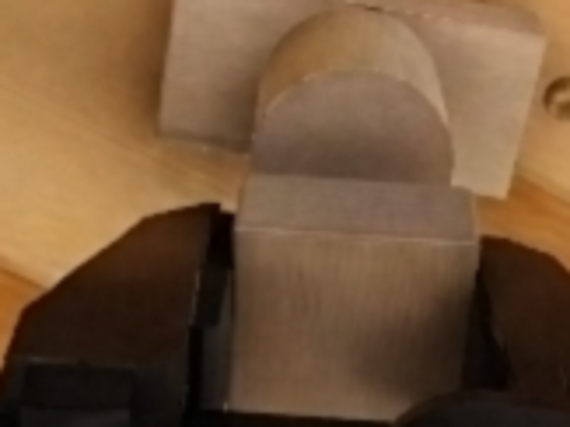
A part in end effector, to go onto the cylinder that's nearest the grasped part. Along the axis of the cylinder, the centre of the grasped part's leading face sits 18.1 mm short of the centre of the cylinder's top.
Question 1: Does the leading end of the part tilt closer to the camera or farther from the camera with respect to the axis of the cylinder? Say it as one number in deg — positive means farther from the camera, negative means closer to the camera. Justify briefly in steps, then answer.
Leading end at [349, 278]
10 mm back along its center line: [348, 320]
If it were straight, that would be at [350, 314]
The difference has a component of 6.1 px farther from the camera
At about 6.89 px/mm, that's 6.1 / 6.89 = 0.9 mm
Its back end leans asin(0.9 / 10) = 5° that way, so its leading end points closer to the camera
So: -5
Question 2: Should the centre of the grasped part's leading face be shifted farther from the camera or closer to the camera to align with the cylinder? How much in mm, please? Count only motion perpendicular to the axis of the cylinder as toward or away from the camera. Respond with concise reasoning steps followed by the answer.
Leading end at [349, 278], cylinder at [352, 165]
Gap along the axis ≈ 18.1 mm
Pushed straight on, it lands at [348, 221]
Its miss has a component of 56.5 px farther from the camera
Scale that way ≈ 6.35 px/mm
Offset = 56.5 / 6.35 = 8.9 mm
So: Closer, 8.9 mm
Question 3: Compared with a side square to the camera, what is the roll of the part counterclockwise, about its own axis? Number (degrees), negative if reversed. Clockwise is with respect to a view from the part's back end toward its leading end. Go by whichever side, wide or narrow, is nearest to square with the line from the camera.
-3
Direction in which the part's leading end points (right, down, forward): [0.02, -0.52, 0.85]
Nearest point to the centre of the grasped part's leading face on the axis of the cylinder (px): [354, 217]
